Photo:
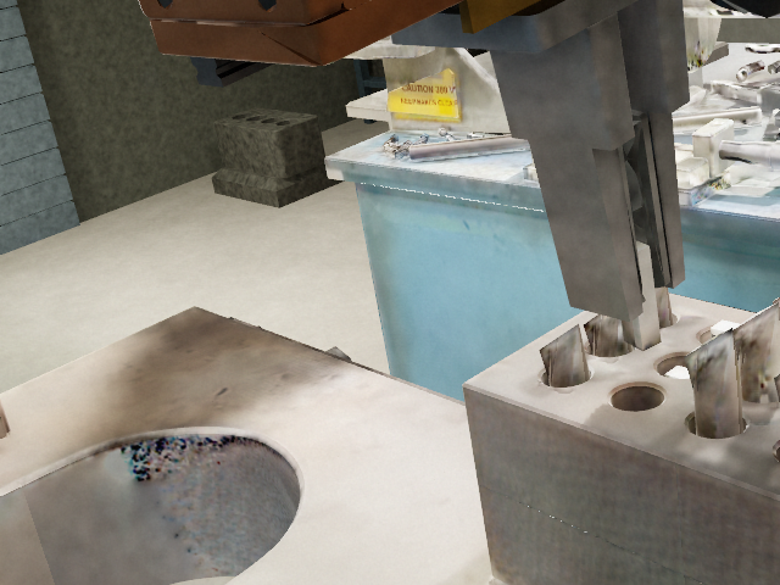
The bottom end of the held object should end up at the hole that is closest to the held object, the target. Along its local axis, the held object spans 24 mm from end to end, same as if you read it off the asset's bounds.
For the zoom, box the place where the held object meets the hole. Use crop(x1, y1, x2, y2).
crop(540, 280, 700, 440)
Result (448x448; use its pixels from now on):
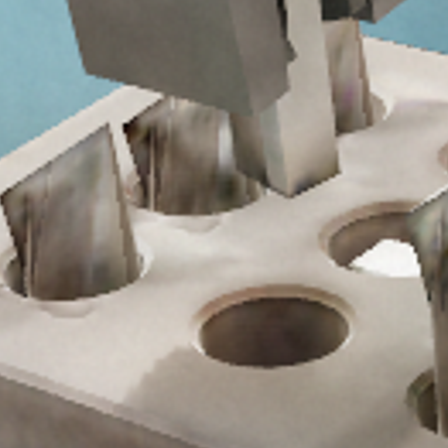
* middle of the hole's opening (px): [272, 325]
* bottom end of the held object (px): [285, 175]
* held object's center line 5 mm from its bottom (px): [277, 120]
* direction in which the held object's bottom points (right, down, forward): [0.21, 0.86, 0.46]
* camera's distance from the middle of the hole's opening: 25.8 cm
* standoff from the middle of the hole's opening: 12.1 mm
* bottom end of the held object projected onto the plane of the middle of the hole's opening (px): [297, 311]

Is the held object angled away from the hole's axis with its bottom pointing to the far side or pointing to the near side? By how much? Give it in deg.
6° to the far side

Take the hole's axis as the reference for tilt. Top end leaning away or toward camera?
toward

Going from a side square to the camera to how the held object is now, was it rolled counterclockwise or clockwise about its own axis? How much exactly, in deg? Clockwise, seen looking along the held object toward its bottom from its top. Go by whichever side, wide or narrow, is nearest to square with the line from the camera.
35° counterclockwise

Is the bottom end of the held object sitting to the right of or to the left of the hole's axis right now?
right

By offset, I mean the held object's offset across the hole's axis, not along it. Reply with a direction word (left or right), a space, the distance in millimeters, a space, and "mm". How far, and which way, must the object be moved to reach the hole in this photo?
left 2.0 mm

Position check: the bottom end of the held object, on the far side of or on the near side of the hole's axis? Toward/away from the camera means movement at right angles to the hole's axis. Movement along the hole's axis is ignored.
far side

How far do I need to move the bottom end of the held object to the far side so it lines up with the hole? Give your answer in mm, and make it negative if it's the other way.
-2.0
